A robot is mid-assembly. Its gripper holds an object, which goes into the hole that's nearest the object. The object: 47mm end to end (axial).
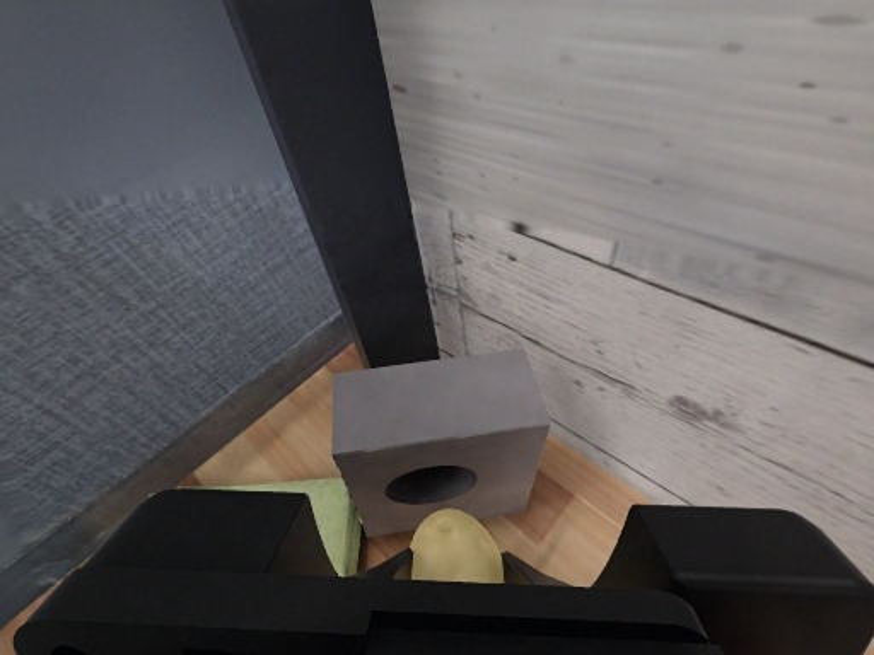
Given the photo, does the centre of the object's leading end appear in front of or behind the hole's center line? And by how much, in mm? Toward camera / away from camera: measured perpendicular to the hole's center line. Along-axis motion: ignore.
in front, 5.1 mm
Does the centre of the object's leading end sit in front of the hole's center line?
yes
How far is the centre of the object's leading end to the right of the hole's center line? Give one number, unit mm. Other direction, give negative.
2.4
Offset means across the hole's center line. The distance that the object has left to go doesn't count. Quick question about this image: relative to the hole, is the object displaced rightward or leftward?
It's displaced rightward.
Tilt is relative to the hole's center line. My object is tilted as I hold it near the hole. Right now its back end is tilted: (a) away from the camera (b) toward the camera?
a
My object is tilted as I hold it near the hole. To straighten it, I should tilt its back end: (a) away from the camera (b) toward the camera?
b
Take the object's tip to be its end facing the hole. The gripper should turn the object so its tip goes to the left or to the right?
So the tip goes to the right.
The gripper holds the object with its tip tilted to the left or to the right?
The tip is tilted to the left.
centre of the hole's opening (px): (431, 486)
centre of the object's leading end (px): (441, 510)
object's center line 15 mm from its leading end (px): (451, 556)
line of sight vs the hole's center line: 67°
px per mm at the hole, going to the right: 2.6
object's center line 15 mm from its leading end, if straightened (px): (448, 555)
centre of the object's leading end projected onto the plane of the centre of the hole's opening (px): (437, 479)
